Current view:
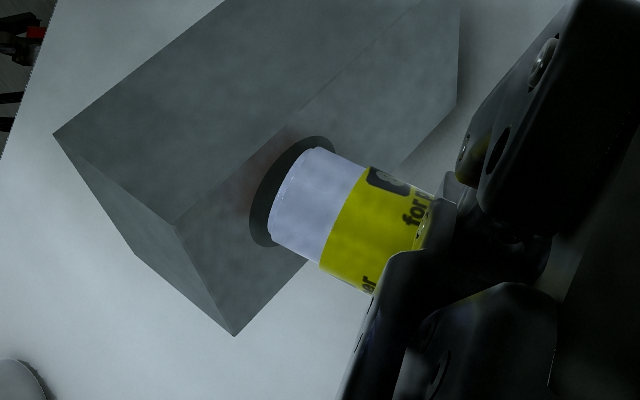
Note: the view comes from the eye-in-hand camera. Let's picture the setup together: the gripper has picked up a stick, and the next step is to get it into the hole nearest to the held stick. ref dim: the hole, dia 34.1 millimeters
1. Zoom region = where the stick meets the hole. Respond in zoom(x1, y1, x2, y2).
zoom(80, 0, 430, 350)
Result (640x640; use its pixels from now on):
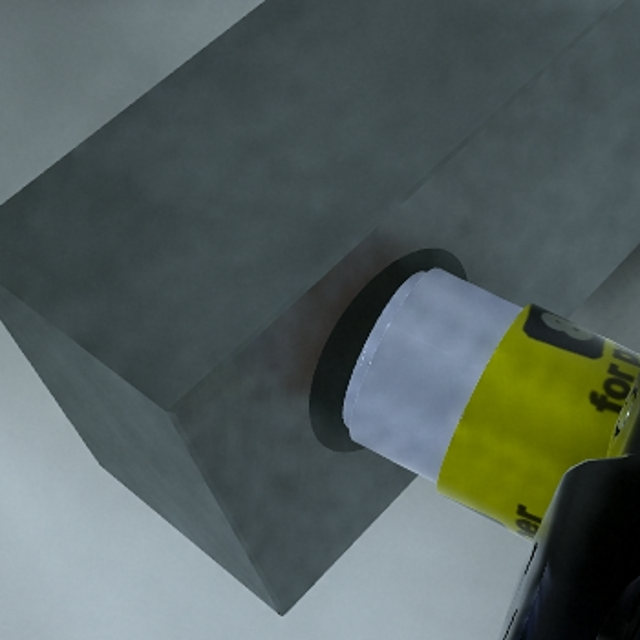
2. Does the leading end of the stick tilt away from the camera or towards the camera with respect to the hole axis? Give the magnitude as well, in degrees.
Towards, 18°
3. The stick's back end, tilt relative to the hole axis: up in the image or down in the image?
Up
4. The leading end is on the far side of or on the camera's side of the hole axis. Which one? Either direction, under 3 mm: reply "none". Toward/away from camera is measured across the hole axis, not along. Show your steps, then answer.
Leading end at (383, 348), hole at (392, 352)
Gap along the axis ≈ 4.1 mm
Pushed straight in, it lands at (362, 334)
Its miss has a component of 34.8 px towards the camera
Scale that way ≈ 3.57 px/mm
Offset = 34.8 / 3.57 = 9.7 mm
Final answer: Camera's side
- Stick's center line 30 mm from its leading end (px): (577, 444)
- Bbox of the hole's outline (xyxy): [309, 248, 467, 452]
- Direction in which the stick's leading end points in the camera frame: [-0.88, -0.44, 0.17]
